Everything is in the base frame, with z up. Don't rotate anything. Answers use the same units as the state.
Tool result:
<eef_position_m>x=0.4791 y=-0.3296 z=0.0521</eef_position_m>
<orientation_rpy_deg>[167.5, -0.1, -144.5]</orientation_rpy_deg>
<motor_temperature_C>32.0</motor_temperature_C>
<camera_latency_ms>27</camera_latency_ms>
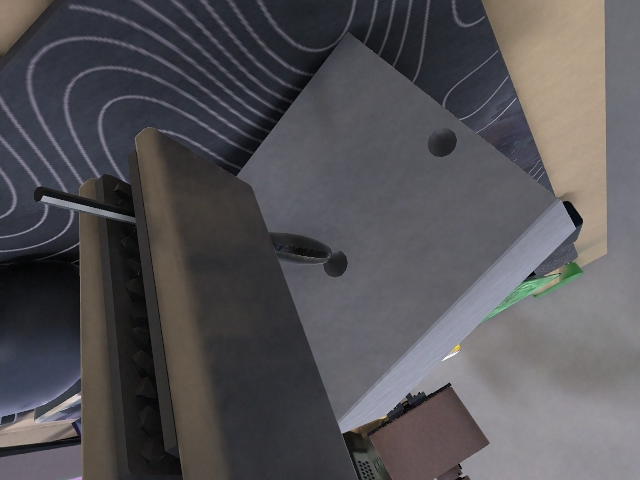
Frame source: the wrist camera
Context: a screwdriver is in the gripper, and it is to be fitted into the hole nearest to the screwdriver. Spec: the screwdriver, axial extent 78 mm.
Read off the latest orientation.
[167.5, -0.1, -144.5]
